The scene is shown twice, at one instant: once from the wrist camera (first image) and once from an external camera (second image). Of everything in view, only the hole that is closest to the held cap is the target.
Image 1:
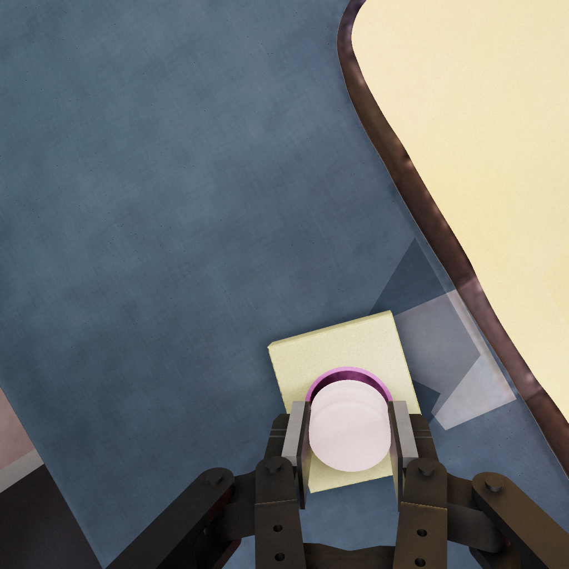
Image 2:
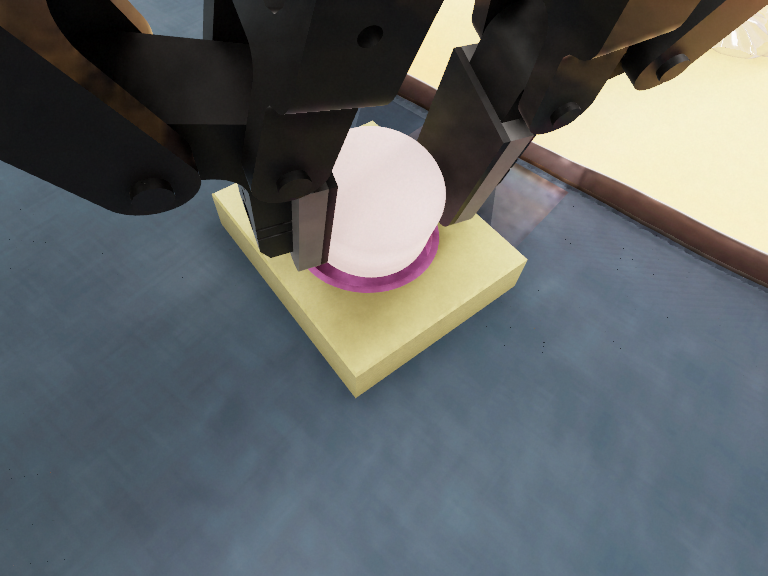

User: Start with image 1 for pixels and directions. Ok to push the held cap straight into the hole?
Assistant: Not yet. Tilt the held cap's rear end 16° nearer to the camera, pivoting on its leading end. Then push it straight in.
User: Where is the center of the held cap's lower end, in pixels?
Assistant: (349, 413)
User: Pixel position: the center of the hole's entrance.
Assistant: (348, 410)
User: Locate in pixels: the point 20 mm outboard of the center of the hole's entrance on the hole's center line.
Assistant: (348, 427)
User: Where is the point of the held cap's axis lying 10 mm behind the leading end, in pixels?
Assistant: (349, 428)
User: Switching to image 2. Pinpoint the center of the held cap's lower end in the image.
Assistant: (367, 218)
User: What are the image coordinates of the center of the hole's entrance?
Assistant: (366, 231)
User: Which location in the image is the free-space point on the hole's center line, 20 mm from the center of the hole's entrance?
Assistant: (368, 174)
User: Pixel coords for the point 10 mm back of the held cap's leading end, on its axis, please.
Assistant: (373, 199)
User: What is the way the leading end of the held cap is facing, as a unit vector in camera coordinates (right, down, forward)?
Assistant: [-0.17, 0.32, 0.93]
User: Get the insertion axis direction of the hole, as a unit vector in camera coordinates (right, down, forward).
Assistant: [-0.06, 0.55, 0.83]
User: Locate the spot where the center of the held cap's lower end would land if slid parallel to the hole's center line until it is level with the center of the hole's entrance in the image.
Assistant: (367, 230)
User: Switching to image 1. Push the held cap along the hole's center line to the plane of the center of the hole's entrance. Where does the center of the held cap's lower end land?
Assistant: (349, 410)
